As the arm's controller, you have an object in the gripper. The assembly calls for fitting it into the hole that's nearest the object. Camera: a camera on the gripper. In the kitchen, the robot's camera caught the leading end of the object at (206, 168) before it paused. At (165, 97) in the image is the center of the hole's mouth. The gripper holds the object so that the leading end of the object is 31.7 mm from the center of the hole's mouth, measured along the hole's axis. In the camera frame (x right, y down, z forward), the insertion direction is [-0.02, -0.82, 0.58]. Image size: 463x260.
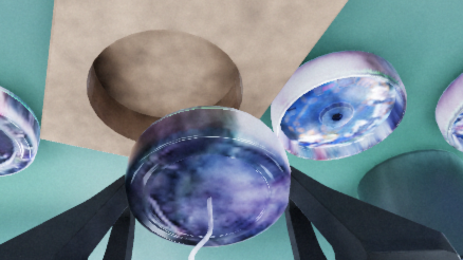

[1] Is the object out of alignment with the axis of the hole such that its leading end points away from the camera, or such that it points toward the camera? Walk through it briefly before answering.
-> If it were straight, the object would be seen about 54° from end-on
It's seen about 43° from end-on
Its back end leans 54 - 43 = 11° toward the camera, so its leading end points away from the camera
So: Away
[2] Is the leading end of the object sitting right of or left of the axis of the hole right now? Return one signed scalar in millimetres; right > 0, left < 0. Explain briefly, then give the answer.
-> Leading end at (206, 168), hole at (165, 97)
Gap along the axis ≈ 31.7 mm
Pushed straight in, it lands at (204, 112)
Its miss has a component of 38.2 px right
Scale that way ≈ 2.25 px/mm
Offset = 38.2 / 2.25 = 17.0 mm
So: 17.0
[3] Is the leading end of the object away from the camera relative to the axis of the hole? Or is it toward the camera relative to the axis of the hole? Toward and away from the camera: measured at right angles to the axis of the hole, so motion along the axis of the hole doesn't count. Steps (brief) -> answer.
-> Leading end at (206, 168), hole at (165, 97)
Gap along the axis ≈ 31.7 mm
Pushed straight in, it lands at (204, 112)
Its miss has a component of 15.7 px away from the camera
Scale that way ≈ 1.62 px/mm
Offset = 15.7 / 1.62 = 9.7 mm
So: Away
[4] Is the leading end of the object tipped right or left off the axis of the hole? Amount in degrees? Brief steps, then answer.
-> Leading end at (206, 168)
30 mm back along its center line: (209, 226)
If it were straight, that would be at (210, 235)
The difference has a component of 1.6 px left
At about 2.78 px/mm, that's 1.6 / 2.78 = 0.6 mm
Its back end leans asin(0.6 / 30) = 1° that way, so its leading end points right
So: Right, 1 degree
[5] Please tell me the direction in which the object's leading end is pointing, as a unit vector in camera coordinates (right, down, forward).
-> [0.00, -0.69, 0.73]
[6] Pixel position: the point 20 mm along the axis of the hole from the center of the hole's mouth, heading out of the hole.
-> (164, 131)
